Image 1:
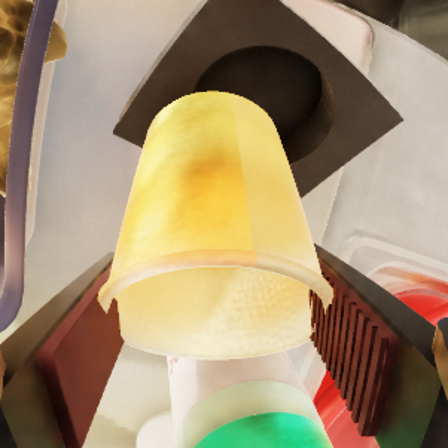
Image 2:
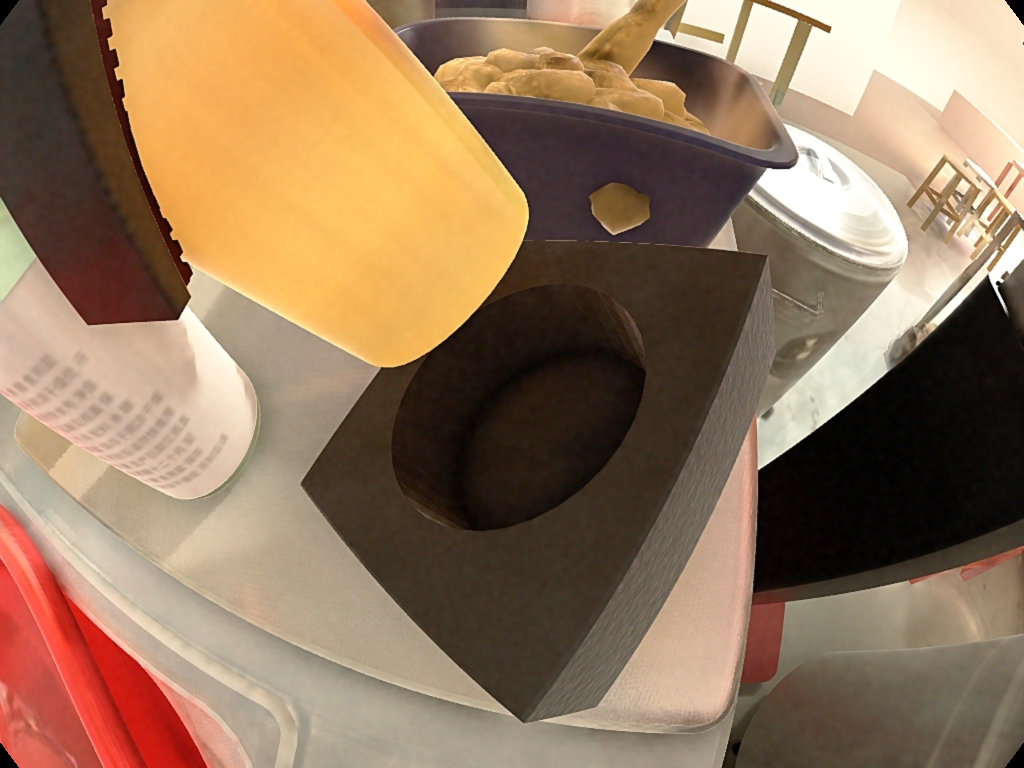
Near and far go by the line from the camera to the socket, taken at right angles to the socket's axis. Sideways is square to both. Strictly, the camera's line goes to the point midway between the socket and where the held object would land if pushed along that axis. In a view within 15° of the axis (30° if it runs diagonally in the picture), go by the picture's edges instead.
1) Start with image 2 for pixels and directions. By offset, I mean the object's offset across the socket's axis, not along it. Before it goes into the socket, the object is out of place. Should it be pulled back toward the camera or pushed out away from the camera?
Pulled back

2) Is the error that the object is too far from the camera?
Yes

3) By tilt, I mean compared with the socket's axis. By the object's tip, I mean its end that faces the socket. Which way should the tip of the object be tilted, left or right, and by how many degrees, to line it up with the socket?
Left, 9 degrees

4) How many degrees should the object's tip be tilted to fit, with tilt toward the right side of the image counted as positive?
-9°

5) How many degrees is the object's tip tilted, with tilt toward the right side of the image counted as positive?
9°
